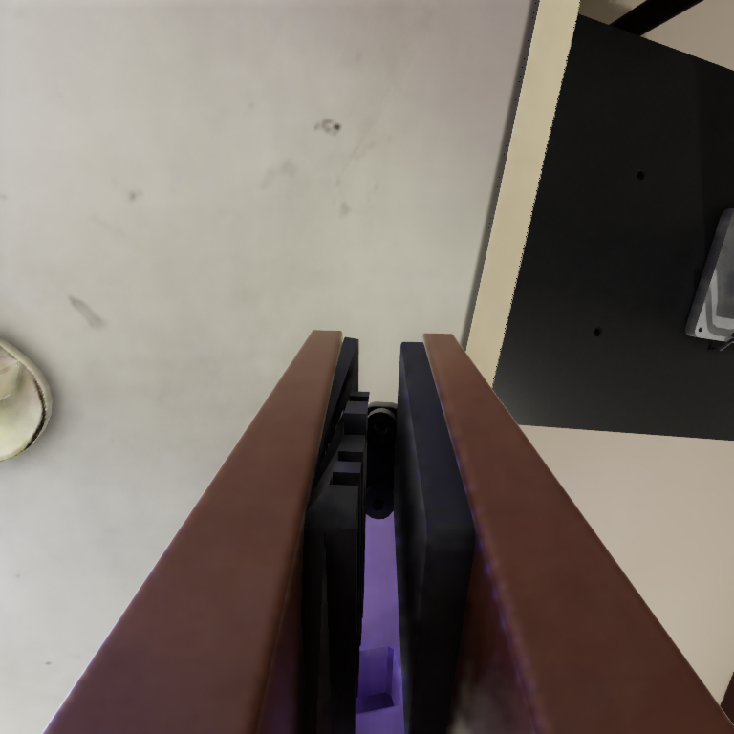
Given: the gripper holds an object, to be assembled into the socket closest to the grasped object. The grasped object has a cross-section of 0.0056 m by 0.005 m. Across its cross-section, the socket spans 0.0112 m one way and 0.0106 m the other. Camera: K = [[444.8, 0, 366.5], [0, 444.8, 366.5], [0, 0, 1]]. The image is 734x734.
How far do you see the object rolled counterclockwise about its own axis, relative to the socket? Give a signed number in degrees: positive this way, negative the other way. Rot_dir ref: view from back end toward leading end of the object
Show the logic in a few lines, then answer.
Across its leading end, its midline runs from (361, 510) to (396, 513)
Matched to the socket, that would run from (361, 513) to (396, 510)
So it's rolled about 19° clockwise
=> -19
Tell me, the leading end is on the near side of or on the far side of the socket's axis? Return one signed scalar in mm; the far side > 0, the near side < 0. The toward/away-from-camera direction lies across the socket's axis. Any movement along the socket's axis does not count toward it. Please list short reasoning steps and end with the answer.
Leading end at (378, 512), socket at (368, 678)
Gap along the axis ≈ 28.5 mm
Pushed straight in, it lands at (372, 659)
Its miss has a component of 18.8 px to the far side
Scale that way ≈ 5.38 px/mm
Offset = 18.8 / 5.38 = 3.5 mm
=> +3.5
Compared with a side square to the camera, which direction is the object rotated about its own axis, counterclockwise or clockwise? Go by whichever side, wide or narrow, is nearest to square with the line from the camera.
clockwise
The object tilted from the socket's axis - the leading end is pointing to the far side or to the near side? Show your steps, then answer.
If it were straight, the object would be seen about 58° from end-on
It's seen about 61° from end-on
Its back end leans 61 - 58 = 3° to the far side, so its leading end points to the near side
=> near side
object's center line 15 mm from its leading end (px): (382, 420)
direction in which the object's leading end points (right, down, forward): [-0.03, 0.98, 0.20]
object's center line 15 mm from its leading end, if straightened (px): (382, 421)
